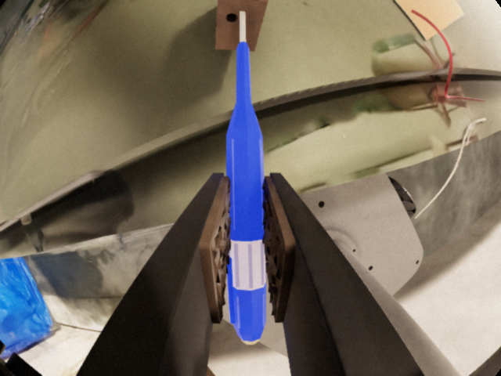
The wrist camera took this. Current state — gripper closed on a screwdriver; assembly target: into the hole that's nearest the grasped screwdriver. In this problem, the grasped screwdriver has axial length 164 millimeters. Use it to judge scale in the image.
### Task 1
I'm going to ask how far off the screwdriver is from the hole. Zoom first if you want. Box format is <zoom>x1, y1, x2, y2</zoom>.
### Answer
<zoom>190, 0, 290, 100</zoom>
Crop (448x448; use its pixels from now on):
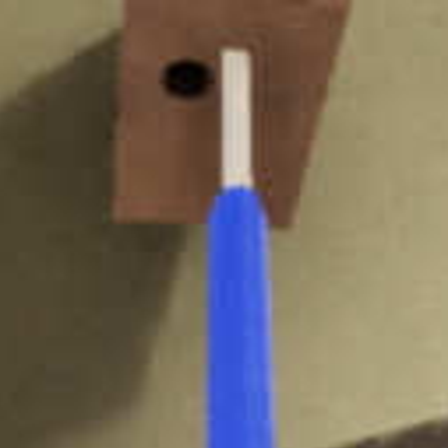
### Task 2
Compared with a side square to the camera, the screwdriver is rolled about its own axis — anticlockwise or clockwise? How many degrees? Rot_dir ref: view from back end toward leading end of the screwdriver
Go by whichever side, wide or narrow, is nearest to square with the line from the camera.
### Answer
clockwise, 8°
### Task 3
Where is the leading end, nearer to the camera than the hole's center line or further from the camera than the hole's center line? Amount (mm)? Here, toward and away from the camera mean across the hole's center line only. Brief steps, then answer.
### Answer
Leading end at (235, 50), hole at (186, 79)
Gap along the axis ≈ 0.4 mm
Pushed straight in, it lands at (235, 49)
Its miss has a component of 29.8 px nearer to the camera
Scale that way ≈ 6.04 px/mm
Offset = 29.8 / 6.04 = 4.9 mm
Answer: nearer, 4.9 mm
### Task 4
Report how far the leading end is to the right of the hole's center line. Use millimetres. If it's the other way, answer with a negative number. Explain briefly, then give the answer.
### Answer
Leading end at (235, 50), hole at (186, 79)
Gap along the axis ≈ 0.4 mm
Pushed straight in, it lands at (235, 49)
Its miss has a component of 48.7 px to the right
Scale that way ≈ 8.18 px/mm
Offset = 48.7 / 8.18 = 6.0 mm
Answer: 6.0
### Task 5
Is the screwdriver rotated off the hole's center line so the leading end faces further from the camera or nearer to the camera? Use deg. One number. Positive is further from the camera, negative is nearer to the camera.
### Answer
-6
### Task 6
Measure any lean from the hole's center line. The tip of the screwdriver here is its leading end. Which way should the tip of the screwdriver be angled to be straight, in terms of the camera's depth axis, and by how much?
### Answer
Away from the camera, 6°
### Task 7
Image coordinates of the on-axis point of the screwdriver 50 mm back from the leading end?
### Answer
(240, 368)
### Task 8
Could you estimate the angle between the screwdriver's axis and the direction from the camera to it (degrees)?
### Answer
39°
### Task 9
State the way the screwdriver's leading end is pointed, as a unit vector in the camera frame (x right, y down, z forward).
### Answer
[-0.03, -1.00, 0.06]
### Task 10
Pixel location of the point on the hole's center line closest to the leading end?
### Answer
(186, 81)
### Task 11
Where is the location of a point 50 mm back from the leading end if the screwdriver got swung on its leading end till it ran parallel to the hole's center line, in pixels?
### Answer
(244, 336)
